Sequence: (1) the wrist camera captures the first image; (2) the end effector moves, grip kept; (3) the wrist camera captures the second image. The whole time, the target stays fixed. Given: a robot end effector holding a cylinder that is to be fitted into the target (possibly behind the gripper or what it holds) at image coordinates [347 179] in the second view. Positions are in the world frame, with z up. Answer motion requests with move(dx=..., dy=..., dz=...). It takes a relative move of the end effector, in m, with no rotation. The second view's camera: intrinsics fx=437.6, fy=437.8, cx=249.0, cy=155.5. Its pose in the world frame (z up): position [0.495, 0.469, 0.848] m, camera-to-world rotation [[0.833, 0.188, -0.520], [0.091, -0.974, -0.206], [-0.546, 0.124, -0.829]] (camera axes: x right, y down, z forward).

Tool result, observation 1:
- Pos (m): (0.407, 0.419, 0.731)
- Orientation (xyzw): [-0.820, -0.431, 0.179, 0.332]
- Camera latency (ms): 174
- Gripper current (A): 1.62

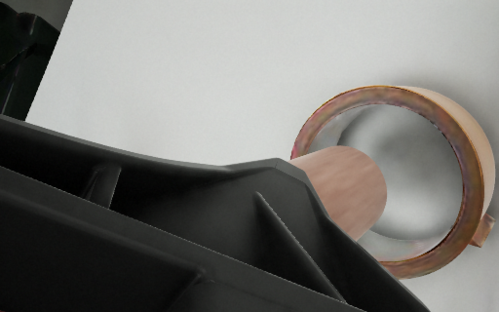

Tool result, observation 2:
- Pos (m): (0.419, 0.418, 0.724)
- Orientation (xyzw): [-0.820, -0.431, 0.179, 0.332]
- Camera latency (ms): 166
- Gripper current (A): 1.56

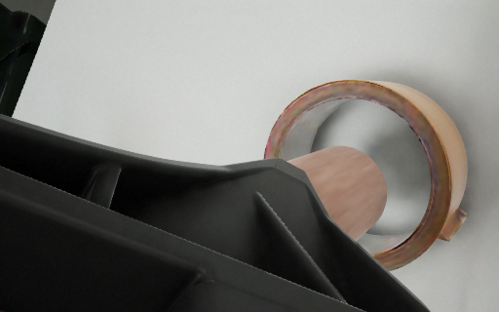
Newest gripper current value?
1.56 A
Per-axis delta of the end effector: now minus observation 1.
(0.012, -0.001, -0.007)
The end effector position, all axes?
(0.419, 0.418, 0.724)
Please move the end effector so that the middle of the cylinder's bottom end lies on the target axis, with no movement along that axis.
move(dx=0.001, dy=0.005, dz=0.000)
